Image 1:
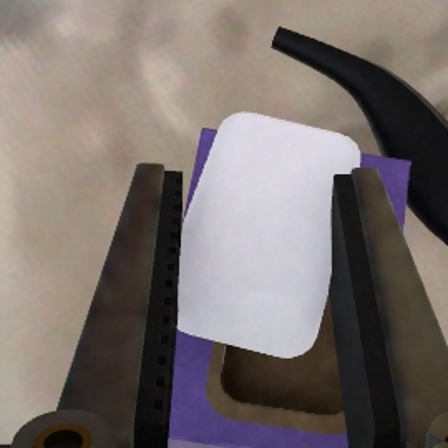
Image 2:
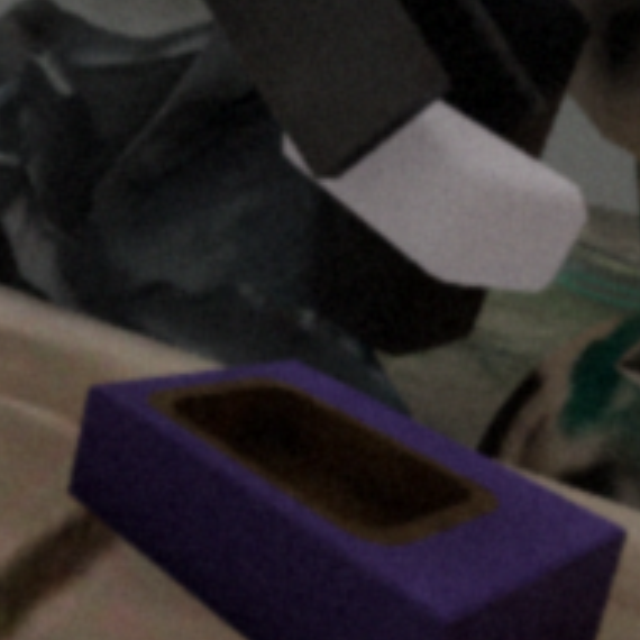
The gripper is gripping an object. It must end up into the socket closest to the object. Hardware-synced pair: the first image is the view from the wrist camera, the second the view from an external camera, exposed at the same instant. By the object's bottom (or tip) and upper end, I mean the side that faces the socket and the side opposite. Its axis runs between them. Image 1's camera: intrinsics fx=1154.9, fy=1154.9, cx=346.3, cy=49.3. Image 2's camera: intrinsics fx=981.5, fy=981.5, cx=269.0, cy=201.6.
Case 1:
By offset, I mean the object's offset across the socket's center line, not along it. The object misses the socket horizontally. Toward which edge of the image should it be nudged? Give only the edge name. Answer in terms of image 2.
left
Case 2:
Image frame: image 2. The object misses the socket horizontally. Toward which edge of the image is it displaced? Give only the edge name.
right
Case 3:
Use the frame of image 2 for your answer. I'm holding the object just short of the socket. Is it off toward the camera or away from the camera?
It's off away from the camera.
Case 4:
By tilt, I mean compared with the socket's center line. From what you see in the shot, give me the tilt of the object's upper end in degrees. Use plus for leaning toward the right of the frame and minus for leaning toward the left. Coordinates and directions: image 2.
12.7°
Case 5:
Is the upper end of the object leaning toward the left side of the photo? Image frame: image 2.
No
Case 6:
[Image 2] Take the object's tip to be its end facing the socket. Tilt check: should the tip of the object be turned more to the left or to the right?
right
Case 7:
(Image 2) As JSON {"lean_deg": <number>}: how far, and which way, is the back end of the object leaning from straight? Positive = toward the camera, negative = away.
{"lean_deg": 7.2}
